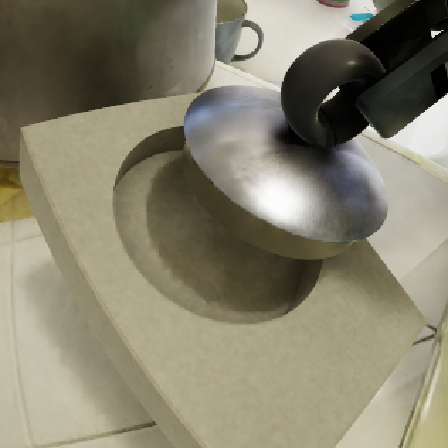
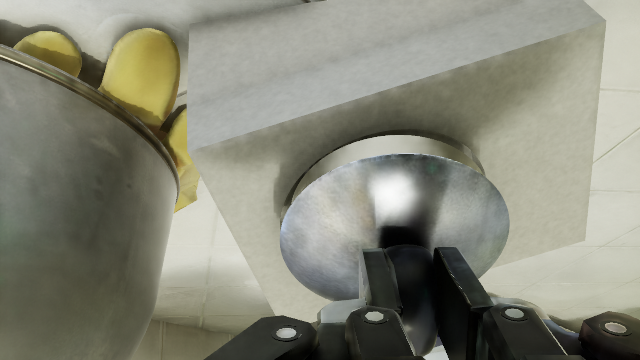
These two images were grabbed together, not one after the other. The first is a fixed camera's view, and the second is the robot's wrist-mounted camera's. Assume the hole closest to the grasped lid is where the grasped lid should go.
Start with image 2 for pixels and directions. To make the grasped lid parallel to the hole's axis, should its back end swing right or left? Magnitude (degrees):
right, 9°
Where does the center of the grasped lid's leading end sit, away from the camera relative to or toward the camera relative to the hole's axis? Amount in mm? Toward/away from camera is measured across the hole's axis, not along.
toward, 14.9 mm
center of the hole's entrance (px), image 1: x=228, y=211
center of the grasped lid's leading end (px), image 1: x=277, y=178
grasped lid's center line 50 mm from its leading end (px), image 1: x=357, y=57
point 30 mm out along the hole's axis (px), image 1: x=271, y=156
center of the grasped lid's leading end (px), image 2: x=389, y=213
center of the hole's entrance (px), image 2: x=385, y=214
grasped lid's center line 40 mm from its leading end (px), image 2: x=404, y=311
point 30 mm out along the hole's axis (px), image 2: x=407, y=276
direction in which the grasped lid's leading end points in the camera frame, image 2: [-0.02, -0.67, 0.74]
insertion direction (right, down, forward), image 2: [-0.17, -0.66, 0.73]
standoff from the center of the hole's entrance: 13.6 mm
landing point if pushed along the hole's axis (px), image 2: x=379, y=186
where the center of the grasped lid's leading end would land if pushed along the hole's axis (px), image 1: x=259, y=200
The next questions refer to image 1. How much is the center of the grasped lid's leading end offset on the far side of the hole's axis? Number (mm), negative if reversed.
13.7
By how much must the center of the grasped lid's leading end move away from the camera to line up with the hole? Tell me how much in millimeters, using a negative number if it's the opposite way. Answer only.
-13.7
